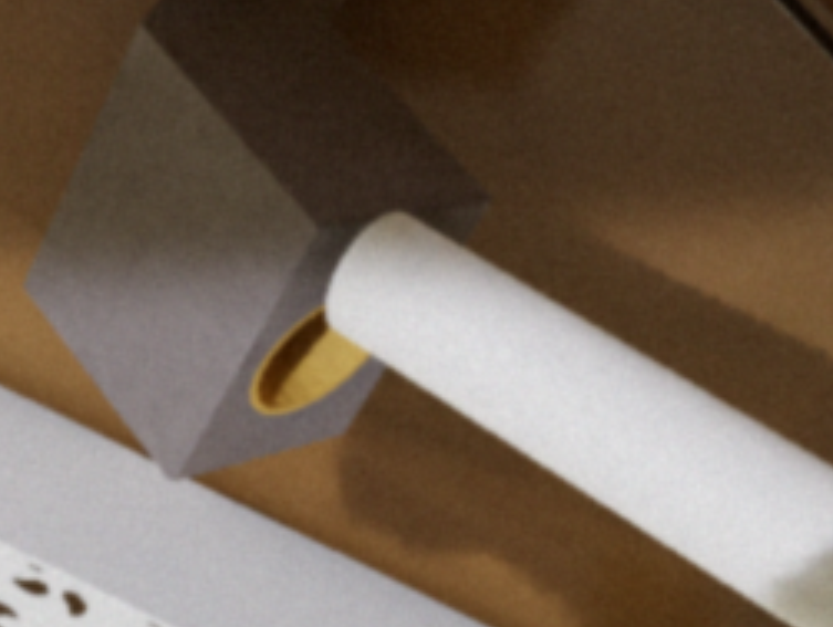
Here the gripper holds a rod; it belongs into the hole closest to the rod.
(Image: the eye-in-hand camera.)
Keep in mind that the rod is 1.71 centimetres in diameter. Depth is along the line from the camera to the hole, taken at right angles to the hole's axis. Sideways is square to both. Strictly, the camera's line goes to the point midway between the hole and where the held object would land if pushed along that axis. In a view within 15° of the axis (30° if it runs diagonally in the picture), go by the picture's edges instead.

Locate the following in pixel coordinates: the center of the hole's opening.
[322, 352]

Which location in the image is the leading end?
[371, 272]

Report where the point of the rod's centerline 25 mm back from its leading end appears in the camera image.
[529, 370]

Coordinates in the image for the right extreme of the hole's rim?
[383, 300]

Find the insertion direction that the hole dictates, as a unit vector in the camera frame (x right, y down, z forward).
[-0.59, -0.70, 0.41]

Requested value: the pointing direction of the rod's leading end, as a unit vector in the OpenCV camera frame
[-0.74, -0.49, 0.45]

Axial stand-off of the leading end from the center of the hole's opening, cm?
0.38 cm

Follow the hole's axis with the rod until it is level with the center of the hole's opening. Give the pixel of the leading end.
[353, 252]

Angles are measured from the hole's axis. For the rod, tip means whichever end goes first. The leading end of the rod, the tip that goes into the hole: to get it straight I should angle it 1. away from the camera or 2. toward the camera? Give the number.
2

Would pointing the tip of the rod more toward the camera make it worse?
No

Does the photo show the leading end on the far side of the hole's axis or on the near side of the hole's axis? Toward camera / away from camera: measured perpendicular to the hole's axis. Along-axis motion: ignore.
Near side

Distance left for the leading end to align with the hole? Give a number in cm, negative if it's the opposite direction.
1.16

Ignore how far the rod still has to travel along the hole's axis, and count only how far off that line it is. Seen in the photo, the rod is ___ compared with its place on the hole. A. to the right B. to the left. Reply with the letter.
A

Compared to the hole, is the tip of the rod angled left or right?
Left.
